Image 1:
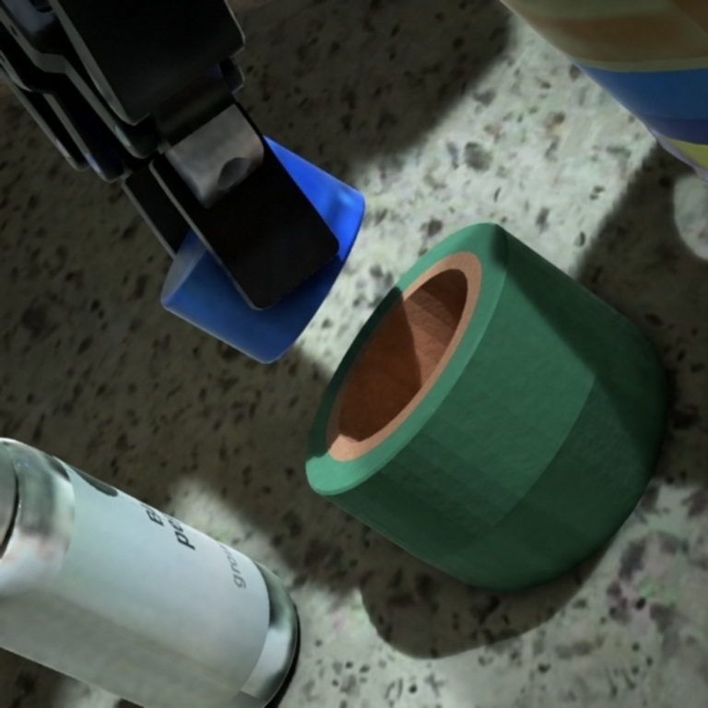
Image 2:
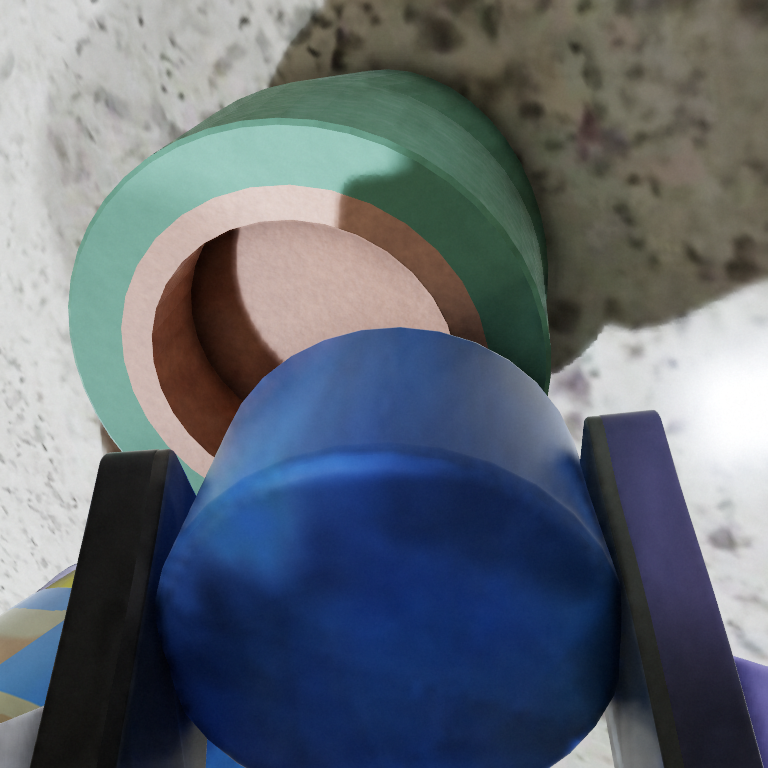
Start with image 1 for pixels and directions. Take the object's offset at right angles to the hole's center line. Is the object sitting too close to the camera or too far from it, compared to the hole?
Too far

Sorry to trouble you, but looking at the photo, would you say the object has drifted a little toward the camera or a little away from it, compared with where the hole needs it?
away

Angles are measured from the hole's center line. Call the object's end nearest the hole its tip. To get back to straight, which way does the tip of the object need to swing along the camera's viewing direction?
Away from the camera

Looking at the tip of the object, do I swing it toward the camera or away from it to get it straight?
Away

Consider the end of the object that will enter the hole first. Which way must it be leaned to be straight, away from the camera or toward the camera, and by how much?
Away from the camera, 4.6°

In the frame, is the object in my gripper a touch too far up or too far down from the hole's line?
up

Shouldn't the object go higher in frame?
No

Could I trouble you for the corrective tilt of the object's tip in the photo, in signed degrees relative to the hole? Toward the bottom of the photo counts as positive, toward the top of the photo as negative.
+4.6°

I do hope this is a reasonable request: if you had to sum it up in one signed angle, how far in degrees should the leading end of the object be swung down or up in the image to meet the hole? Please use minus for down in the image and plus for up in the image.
-4.6°
